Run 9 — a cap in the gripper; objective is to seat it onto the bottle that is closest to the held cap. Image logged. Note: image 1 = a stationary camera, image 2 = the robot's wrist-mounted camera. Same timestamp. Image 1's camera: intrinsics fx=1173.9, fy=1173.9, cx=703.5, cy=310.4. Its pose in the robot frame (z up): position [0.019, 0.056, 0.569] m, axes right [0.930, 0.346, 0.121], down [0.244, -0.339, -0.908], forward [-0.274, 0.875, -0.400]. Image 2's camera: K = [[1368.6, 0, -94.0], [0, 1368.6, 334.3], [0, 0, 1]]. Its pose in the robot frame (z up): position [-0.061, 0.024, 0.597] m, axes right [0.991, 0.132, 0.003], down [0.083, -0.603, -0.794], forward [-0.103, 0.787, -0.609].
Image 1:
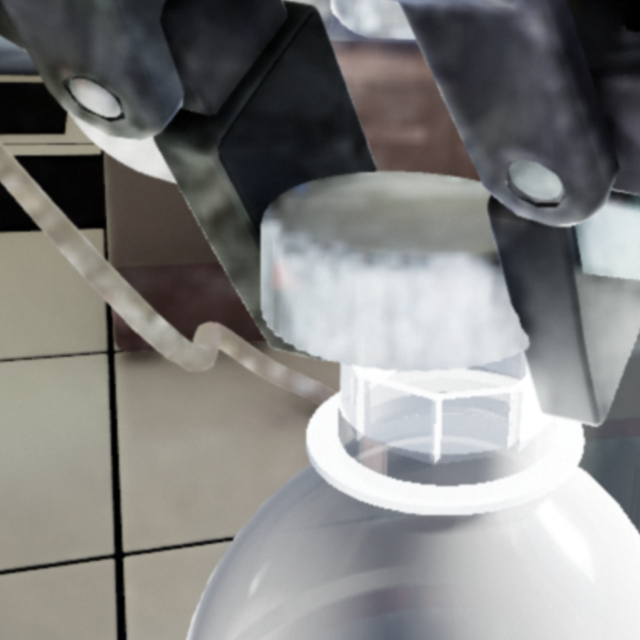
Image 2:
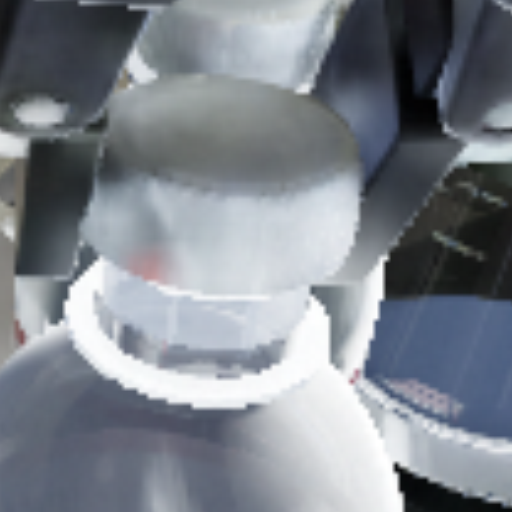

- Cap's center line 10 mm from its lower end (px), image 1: [413, 222]
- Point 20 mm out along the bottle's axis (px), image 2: [234, 87]
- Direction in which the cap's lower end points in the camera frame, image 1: [-0.13, 0.92, 0.38]
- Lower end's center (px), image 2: [210, 222]
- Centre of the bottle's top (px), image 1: [451, 348]
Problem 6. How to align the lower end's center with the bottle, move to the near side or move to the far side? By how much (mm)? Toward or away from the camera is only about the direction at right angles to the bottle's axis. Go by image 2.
Far side, 7 mm
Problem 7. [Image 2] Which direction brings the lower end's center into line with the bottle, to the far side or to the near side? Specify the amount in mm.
Far side, 7 mm
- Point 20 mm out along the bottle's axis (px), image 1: [458, 182]
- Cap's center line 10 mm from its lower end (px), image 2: [223, 141]
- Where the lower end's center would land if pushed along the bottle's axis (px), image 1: [409, 369]
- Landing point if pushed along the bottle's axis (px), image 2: [202, 275]
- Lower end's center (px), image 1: [410, 311]
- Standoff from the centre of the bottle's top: 7 mm
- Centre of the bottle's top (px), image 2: [209, 241]
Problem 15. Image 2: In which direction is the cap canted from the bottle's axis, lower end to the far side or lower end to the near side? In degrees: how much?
Near side, 1°
